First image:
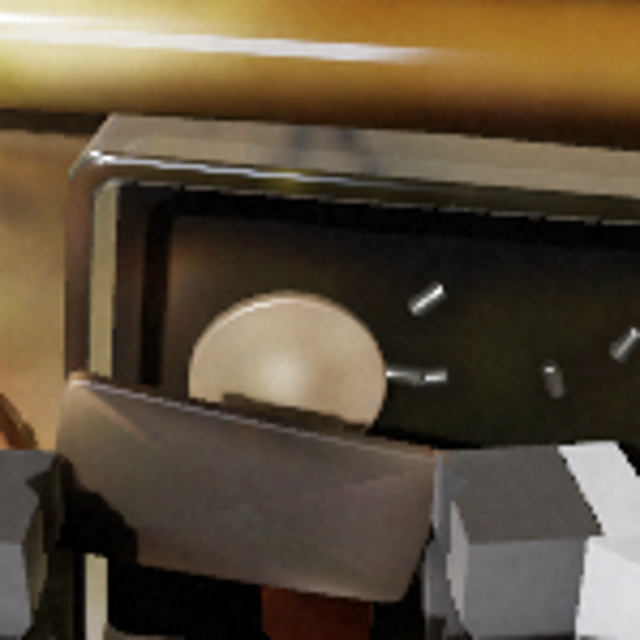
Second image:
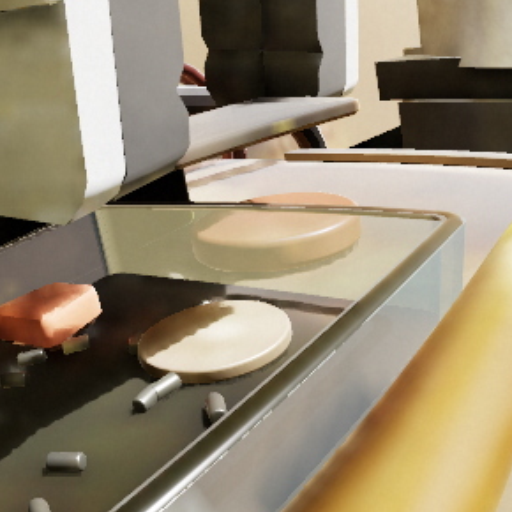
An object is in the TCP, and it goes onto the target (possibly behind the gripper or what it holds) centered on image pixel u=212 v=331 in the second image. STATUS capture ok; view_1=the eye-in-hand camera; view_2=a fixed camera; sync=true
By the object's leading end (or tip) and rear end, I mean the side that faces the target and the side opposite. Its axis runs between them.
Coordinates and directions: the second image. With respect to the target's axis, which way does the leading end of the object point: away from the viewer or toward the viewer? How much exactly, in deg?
2 degrees away
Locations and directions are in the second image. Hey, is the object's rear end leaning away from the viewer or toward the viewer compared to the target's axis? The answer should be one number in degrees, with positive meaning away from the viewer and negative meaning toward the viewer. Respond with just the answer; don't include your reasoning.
-2
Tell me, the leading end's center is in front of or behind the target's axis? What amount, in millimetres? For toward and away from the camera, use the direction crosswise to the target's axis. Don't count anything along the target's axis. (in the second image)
0.2 mm in front
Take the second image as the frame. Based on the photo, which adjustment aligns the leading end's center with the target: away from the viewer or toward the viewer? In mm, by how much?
0.2 mm away
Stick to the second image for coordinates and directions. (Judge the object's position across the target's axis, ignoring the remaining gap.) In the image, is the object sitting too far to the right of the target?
Yes
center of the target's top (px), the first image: (288, 387)
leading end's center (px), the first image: (246, 488)
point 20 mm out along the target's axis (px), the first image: (291, 511)
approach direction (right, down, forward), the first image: [-0.03, -0.34, 0.94]
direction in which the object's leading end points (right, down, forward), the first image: [-0.04, -0.28, 0.96]
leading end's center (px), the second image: (231, 135)
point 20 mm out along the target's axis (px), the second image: (181, 179)
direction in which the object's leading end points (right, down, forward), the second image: [0.17, 0.87, 0.47]
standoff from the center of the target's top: 24.1 mm
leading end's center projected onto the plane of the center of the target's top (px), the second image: (264, 322)
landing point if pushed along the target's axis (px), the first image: (250, 338)
